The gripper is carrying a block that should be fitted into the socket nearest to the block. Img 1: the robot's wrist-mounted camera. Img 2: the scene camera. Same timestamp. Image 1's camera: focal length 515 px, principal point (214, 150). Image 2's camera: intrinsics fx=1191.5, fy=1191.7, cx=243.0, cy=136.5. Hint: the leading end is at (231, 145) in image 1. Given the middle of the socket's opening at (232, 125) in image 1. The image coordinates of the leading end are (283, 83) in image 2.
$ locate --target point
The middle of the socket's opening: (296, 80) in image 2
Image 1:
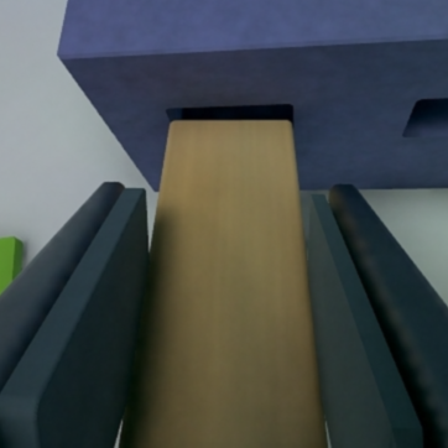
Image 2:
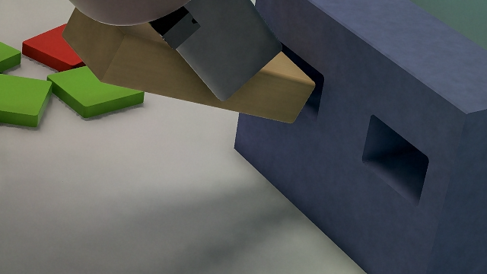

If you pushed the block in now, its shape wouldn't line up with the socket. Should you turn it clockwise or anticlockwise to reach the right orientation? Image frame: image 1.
Turn it anticlockwise.

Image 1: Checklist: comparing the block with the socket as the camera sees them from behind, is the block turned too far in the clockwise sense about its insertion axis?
Yes

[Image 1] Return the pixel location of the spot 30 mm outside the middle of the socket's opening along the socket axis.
(228, 265)

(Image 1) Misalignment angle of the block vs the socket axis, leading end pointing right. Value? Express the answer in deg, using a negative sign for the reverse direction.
0

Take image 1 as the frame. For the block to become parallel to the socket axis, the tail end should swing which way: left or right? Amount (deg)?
0 degrees

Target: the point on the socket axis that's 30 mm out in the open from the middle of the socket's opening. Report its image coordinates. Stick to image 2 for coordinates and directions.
(213, 95)

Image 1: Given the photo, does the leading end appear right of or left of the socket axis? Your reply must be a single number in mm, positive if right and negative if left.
-0.1

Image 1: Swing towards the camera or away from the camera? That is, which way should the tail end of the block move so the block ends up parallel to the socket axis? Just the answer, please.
Away

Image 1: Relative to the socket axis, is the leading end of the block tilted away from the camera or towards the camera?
Away

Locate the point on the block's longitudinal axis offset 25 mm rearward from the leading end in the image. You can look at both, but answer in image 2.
(225, 69)

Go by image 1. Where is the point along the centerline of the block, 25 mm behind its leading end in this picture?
(228, 241)

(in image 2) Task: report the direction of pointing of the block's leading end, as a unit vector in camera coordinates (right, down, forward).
[0.70, 0.14, 0.70]

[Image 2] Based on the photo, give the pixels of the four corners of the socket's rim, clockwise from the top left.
(277, 38), (324, 76), (316, 123), (269, 85)

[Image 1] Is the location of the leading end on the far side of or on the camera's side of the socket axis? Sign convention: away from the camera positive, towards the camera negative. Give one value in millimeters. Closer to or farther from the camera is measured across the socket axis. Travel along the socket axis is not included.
0.2

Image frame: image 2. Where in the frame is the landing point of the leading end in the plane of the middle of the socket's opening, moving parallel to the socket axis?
(295, 81)

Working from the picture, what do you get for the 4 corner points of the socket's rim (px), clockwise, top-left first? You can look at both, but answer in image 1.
(164, 108), (293, 103), (294, 140), (180, 143)

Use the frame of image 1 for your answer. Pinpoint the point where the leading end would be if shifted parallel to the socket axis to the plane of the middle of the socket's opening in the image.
(231, 125)

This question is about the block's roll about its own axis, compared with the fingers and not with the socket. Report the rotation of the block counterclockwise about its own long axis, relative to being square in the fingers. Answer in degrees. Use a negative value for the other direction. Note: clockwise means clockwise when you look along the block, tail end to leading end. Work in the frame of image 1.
0
